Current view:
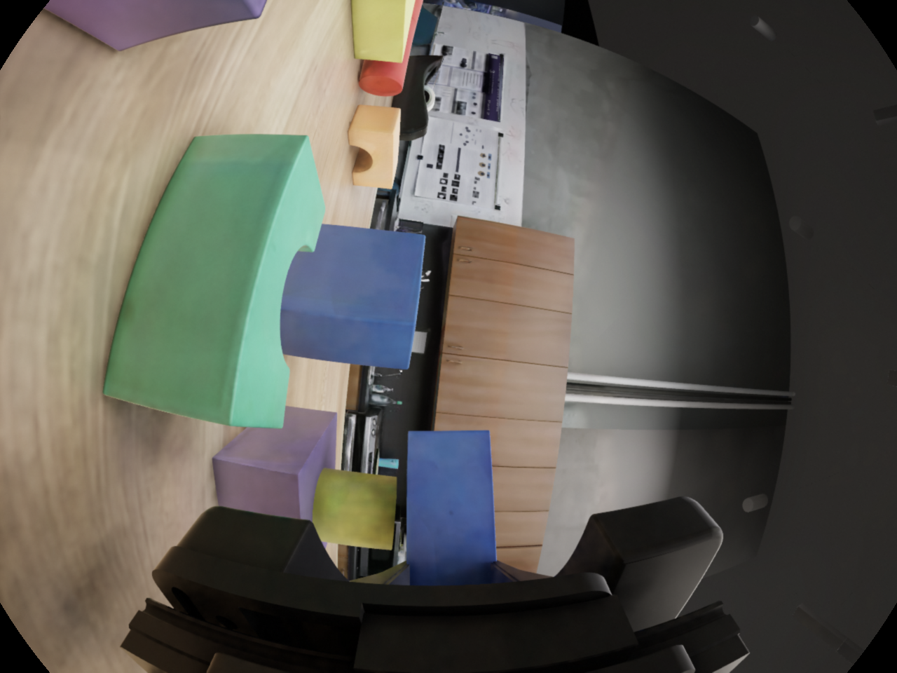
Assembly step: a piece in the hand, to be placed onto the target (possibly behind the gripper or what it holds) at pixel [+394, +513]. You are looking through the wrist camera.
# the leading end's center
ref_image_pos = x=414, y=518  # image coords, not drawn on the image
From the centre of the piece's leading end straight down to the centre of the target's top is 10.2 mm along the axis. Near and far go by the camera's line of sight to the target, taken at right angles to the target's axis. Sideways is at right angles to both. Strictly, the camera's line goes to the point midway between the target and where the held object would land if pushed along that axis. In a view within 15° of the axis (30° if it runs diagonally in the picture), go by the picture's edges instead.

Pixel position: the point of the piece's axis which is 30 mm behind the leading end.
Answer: x=473, y=518

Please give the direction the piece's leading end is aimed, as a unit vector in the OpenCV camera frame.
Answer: [-1.00, 0.01, -0.01]

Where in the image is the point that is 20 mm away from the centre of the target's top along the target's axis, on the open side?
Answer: x=434, y=516

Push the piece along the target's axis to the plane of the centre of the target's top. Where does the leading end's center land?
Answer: x=394, y=517

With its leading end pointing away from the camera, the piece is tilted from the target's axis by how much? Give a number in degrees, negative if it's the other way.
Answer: 9

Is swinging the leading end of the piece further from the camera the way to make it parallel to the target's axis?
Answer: no

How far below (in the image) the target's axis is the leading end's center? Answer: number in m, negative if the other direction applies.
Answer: 0.0021

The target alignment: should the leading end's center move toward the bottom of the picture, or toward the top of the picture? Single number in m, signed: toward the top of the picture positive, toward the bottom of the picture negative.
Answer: 0.0021

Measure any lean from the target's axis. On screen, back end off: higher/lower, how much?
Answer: Higher, 3°

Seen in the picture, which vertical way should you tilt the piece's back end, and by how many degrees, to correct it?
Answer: Down, 3°
